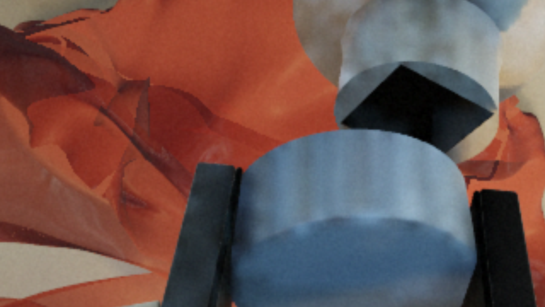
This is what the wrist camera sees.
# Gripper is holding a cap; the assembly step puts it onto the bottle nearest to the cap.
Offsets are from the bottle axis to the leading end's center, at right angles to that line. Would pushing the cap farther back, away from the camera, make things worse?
No
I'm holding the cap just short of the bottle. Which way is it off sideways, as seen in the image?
Left.
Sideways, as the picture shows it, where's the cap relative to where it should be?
Too far left
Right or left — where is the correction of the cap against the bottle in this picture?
Right
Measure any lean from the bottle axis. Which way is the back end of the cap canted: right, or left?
It's canted right.
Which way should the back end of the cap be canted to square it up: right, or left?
It should be canted left.
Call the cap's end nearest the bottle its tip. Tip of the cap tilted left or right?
Left
